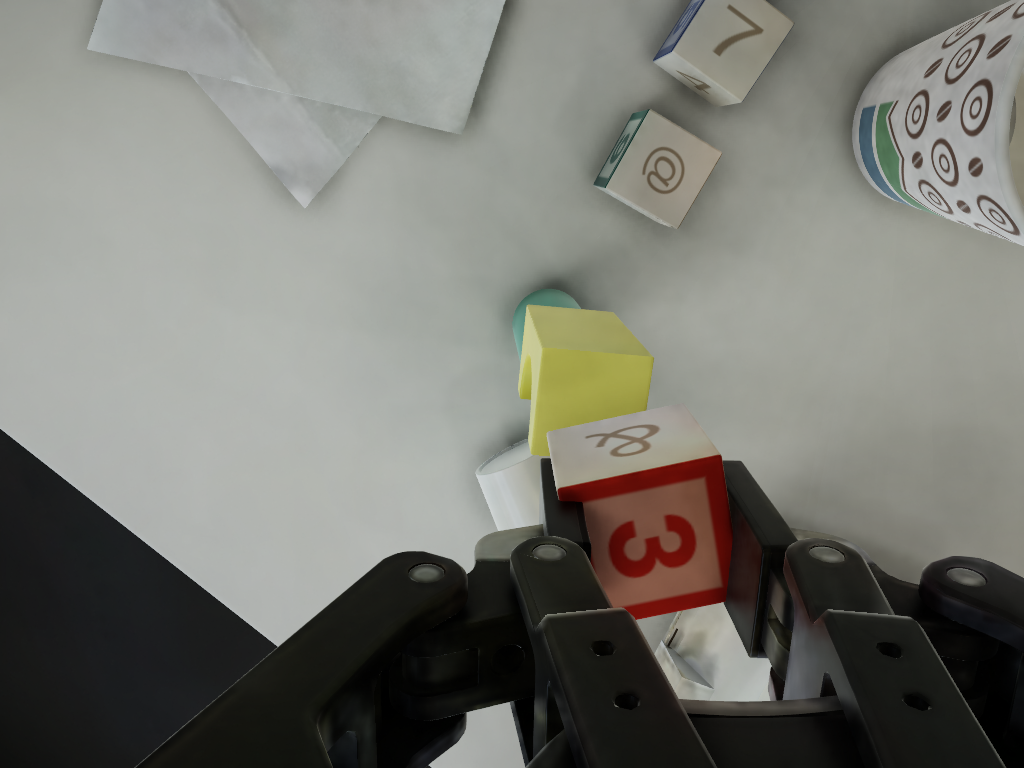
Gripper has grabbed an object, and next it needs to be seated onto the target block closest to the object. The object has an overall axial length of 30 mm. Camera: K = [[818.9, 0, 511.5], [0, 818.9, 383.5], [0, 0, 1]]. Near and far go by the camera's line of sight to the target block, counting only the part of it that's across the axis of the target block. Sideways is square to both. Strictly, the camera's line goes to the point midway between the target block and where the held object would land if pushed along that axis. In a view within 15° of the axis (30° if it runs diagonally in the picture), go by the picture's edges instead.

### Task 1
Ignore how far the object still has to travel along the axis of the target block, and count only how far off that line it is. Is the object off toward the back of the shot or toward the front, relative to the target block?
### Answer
Toward the back
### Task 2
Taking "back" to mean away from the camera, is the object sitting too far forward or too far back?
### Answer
too far back
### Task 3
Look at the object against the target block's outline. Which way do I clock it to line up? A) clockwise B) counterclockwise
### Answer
A
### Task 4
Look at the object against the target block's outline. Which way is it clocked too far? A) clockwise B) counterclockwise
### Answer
B
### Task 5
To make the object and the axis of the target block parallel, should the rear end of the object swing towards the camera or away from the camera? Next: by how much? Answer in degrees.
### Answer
Towards, 0.4°
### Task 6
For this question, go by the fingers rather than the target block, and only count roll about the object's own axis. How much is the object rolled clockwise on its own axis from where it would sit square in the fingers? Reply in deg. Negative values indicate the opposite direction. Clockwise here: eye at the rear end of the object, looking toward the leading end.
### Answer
-13.1
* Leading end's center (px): [626, 479]
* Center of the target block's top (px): [591, 406]
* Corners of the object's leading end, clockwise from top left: [545, 430], [684, 401], [705, 526], [572, 553]
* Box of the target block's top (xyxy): [529, 346, 655, 463]
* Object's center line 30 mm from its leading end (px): [652, 545]
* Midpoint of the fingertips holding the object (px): [635, 504]
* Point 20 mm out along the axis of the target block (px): [604, 432]
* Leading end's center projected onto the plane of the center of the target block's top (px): [603, 430]
